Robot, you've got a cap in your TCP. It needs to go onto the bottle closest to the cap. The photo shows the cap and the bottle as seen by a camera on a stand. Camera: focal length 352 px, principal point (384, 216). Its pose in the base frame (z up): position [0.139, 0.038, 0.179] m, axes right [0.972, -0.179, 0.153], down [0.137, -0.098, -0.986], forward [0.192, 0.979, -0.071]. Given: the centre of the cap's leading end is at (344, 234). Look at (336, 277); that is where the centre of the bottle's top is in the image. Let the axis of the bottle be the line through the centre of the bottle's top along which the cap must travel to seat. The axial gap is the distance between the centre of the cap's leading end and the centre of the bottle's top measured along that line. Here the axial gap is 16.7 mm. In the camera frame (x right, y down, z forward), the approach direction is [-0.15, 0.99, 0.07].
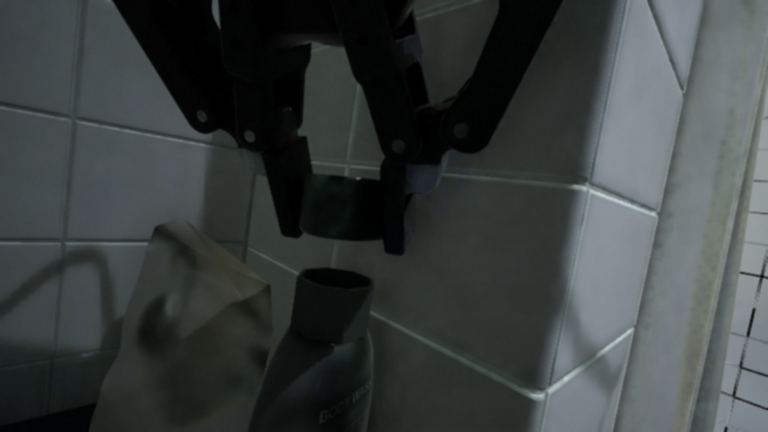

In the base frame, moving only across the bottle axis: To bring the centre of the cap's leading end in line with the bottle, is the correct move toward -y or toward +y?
-y
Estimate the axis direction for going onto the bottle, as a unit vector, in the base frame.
[0.00, 0.00, -1.00]
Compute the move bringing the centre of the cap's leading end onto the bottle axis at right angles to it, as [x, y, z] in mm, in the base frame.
[-0.9, -4.0, 0.0]
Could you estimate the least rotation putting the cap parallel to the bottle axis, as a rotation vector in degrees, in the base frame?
[1, 3, 0]
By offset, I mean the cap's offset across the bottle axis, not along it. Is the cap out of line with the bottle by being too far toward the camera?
No
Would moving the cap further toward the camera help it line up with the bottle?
Yes
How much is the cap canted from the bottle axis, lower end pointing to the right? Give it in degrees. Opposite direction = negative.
3
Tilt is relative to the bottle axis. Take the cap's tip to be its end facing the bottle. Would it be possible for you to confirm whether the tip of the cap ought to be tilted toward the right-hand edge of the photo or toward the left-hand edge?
It ought to be tilted toward the left-hand edge.
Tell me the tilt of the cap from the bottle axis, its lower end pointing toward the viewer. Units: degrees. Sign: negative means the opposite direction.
1
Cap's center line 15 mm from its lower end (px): (348, 198)
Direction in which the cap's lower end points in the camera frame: [-0.10, 0.99, 0.06]
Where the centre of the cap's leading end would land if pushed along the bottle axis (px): (338, 275)
